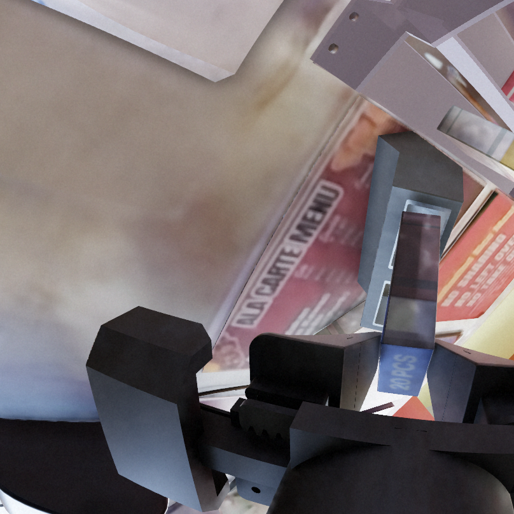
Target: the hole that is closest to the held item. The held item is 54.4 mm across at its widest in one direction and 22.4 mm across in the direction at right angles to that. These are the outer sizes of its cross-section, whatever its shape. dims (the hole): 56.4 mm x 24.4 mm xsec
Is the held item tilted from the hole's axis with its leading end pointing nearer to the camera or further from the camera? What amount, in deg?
0°
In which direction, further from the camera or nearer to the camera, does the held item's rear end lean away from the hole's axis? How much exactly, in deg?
0°
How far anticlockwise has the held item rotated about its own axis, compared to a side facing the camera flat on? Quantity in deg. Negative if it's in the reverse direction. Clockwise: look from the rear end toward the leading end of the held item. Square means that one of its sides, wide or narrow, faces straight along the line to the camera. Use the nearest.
-2
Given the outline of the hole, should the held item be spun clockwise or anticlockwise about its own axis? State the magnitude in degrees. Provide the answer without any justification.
7° clockwise
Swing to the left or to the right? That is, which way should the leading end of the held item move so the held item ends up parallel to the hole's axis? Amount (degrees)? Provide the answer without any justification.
1° right
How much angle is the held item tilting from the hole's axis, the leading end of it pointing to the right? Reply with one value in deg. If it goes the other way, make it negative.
-1
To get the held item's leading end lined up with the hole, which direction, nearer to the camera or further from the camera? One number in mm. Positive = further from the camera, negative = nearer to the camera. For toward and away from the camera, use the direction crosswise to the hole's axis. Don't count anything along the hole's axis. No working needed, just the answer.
3.3
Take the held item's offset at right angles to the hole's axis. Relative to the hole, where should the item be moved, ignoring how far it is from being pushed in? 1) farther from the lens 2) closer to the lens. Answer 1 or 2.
1
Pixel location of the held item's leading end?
[416, 246]
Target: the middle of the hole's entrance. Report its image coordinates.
[417, 241]
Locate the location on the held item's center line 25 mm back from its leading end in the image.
[413, 277]
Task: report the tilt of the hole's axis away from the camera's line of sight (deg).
44
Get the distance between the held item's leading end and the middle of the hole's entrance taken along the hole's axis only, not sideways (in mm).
8.0
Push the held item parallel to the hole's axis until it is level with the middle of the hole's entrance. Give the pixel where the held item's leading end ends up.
[417, 237]
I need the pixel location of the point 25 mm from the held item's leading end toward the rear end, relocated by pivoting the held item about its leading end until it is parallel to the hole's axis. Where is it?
[412, 277]
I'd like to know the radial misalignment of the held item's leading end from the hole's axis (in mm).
3.3
